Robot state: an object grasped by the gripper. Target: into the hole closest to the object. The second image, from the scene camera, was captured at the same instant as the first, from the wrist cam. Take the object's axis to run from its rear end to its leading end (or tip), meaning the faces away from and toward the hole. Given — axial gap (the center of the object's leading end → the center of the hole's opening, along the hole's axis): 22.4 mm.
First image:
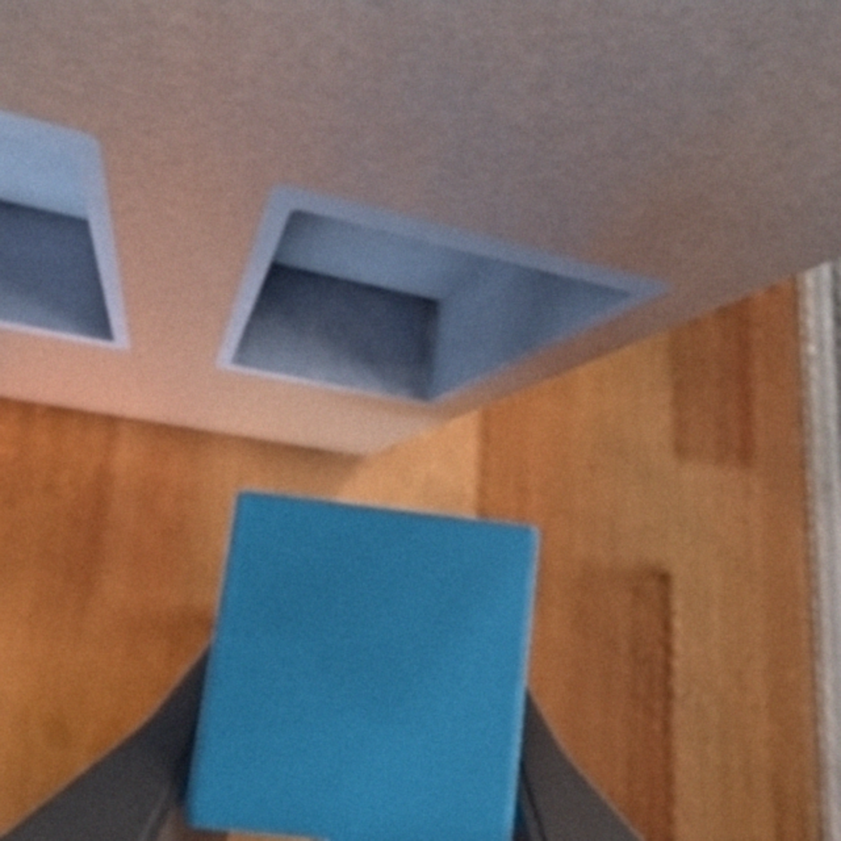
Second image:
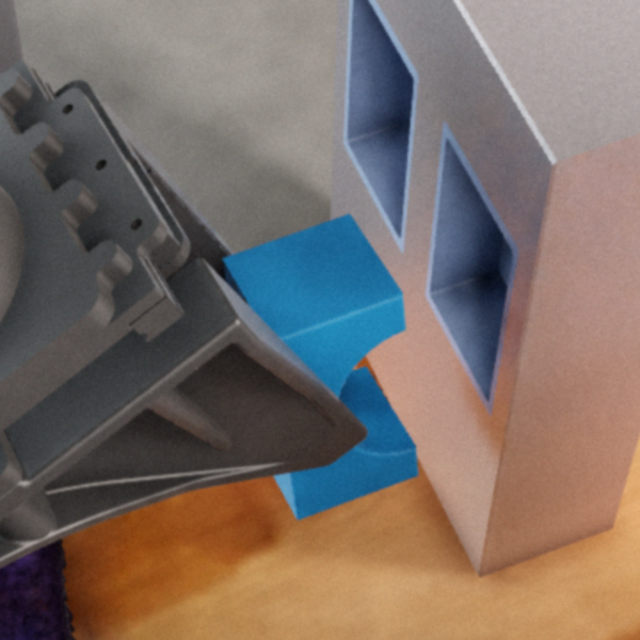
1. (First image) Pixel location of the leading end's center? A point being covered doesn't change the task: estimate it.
[382, 521]

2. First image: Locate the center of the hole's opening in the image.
[383, 337]

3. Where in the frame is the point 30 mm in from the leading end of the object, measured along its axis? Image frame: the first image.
[352, 756]

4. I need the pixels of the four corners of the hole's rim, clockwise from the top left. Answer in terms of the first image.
[291, 207], [635, 293], [428, 402], [229, 364]

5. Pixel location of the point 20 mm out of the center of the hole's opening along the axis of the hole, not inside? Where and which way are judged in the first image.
[362, 494]

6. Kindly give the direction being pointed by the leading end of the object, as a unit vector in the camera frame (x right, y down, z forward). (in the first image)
[0.12, -0.98, 0.18]

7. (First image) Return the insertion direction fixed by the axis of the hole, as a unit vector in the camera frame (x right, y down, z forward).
[0.12, -0.97, 0.19]

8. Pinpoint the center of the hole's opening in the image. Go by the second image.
[468, 274]

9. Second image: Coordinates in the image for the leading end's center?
[385, 347]

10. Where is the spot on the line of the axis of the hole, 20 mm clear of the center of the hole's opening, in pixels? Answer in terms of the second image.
[386, 303]

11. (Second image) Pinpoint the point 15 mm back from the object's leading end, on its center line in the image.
[324, 369]

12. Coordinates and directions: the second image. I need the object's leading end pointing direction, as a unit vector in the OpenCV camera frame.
[0.93, -0.33, 0.14]

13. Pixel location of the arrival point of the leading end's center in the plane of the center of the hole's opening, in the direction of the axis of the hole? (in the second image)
[475, 315]

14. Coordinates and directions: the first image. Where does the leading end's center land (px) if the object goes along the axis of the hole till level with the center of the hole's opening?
[402, 361]

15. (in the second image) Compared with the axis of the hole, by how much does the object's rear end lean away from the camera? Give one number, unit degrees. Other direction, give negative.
1

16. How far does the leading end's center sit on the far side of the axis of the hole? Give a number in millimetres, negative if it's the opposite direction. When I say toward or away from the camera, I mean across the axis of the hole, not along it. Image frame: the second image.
5.3

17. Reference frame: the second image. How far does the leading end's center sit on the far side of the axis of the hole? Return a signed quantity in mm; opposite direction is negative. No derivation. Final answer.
5.3

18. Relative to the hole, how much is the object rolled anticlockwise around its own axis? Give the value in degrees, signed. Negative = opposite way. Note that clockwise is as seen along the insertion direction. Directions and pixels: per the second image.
14

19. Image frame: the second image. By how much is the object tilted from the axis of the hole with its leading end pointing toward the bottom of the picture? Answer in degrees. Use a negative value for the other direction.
-1

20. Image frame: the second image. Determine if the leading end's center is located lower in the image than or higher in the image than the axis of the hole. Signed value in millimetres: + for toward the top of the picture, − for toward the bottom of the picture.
-9.3

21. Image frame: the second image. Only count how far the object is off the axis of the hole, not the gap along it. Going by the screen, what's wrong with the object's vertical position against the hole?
It's low

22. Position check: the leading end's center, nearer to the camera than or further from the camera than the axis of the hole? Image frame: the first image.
further

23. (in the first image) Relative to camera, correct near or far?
Near
